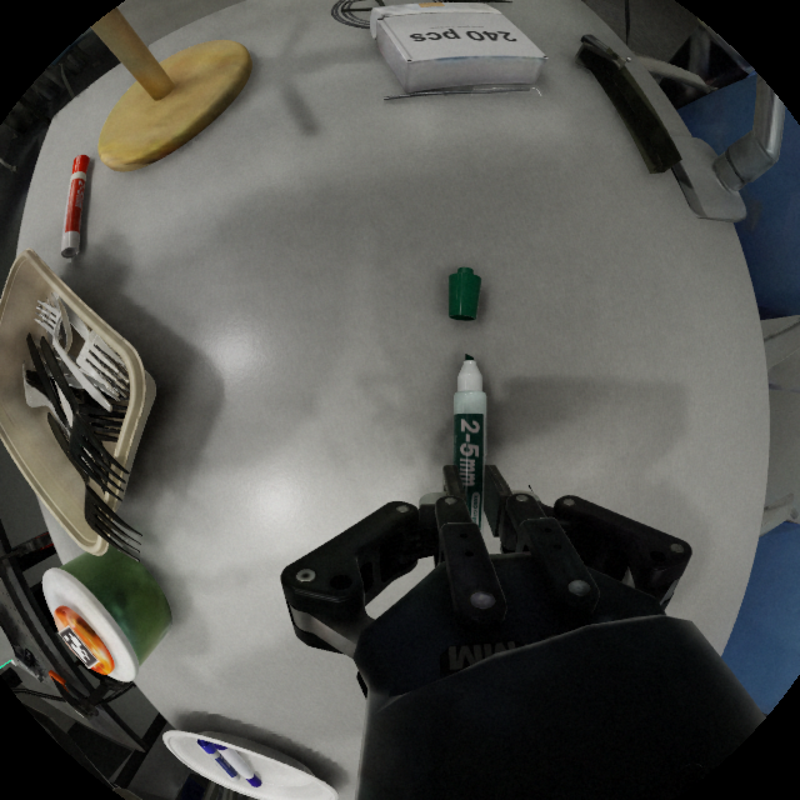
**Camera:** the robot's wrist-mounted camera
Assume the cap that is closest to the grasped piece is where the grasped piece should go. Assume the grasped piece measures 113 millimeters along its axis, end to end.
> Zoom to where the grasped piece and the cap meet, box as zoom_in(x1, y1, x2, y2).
zoom_in(390, 300, 520, 430)
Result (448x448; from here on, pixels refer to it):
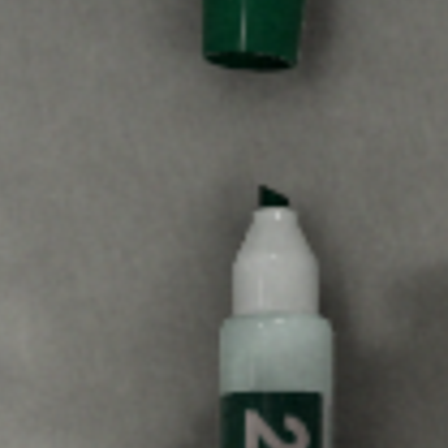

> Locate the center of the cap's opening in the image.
(249, 61)

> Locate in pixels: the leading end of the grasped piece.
(268, 184)

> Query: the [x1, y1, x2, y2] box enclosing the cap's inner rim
[207, 52, 291, 71]

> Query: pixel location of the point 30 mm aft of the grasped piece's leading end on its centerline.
(270, 374)

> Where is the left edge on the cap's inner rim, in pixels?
(206, 58)

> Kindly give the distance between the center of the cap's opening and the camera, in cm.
18.4 cm

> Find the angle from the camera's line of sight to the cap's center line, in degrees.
78°

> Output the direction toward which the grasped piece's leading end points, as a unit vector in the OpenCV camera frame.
[0.03, -0.99, 0.14]

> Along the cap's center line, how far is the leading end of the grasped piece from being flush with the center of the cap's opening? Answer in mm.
19.0 mm

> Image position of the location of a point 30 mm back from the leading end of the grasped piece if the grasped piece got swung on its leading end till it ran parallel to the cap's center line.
(249, 374)

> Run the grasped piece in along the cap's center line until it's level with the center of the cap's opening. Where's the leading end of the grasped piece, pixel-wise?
(277, 67)

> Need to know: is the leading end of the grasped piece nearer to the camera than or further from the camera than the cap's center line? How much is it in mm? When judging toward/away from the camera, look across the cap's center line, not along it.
Can't tell exactly from this view: somewhere between 10.0 mm nearer and 4.0 mm further. I'd look again from closer, or from another side.

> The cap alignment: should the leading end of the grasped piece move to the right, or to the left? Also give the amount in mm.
Left, 4.5 mm

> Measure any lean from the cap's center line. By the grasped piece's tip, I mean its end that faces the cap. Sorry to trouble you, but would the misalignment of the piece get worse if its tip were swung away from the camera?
Yes

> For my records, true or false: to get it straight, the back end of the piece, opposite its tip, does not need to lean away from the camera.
False

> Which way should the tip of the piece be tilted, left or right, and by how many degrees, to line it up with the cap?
Right, 6 degrees

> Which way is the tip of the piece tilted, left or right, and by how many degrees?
Left, 6 degrees
